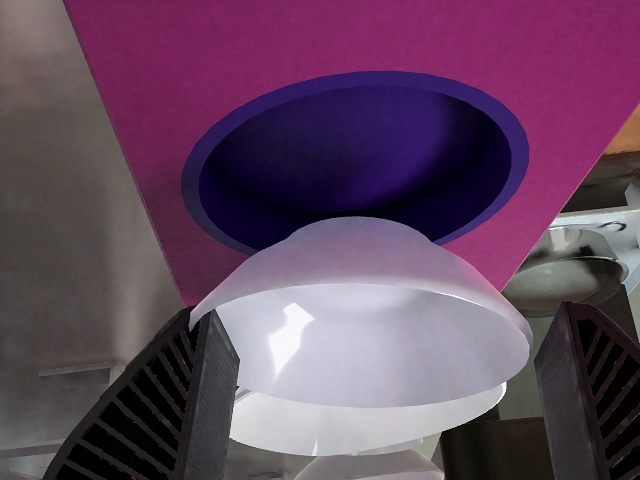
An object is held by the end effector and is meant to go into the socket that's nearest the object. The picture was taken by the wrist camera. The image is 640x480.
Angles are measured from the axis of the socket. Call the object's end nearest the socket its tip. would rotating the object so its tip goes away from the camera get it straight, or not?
no
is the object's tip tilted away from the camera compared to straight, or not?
yes
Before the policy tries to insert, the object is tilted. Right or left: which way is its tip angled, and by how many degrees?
Right, 7 degrees
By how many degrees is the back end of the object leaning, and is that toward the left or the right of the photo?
7°, toward the left.
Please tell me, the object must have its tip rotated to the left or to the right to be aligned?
To the left.
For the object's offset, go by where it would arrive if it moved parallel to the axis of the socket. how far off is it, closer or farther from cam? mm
farther, 19.0 mm
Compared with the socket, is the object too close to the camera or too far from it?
Too far
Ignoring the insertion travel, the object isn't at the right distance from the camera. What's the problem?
It's too far from the camera.
